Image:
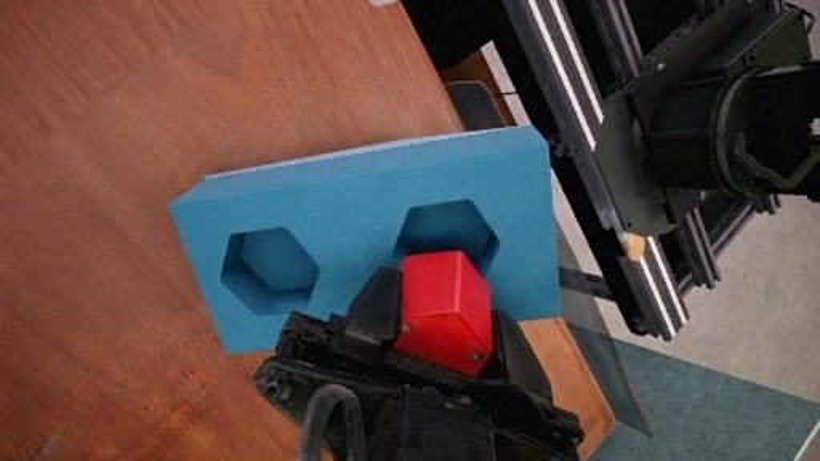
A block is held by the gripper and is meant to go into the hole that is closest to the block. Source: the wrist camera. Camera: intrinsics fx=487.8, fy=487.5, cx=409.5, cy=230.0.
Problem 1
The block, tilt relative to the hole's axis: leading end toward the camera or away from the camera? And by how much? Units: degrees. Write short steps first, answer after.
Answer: If it were straight, the block would be seen about 30° from end-on
It's seen about 36° from end-on
Its rear end leans 36 - 30 = 6° away from the camera, so its leading end points toward the camera
Answer: toward, 6 degrees
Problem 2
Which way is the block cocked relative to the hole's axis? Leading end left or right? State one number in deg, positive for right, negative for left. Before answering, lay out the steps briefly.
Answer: Leading end at x=439, y=291
30 mm back along its center line: x=434, y=339
If it were straight, that would be at x=438, y=333
The difference has a component of 3.5 px left
At about 2.72 px/mm, that's 3.5 / 2.72 = 1.3 mm
Its rear end leans asin(1.3 / 30) = 2° that way, so its leading end points right
Answer: 2
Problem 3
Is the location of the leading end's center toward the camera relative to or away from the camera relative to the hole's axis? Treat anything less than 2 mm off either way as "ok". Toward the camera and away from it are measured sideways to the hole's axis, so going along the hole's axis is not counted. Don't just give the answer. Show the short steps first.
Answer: Leading end at x=439, y=291, hole at x=446, y=249
Gap along the axis ≈ 4.8 mm
Pushed straight in, it lands at x=439, y=286
Its miss has a component of 36.9 px away from the camera
Scale that way ≈ 2.09 px/mm
Offset = 36.9 / 2.09 = 17.7 mm
Answer: away
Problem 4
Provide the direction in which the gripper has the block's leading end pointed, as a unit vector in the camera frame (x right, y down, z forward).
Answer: [0.11, -0.48, 0.87]
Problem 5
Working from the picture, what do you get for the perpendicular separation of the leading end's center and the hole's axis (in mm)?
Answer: 17.9 mm
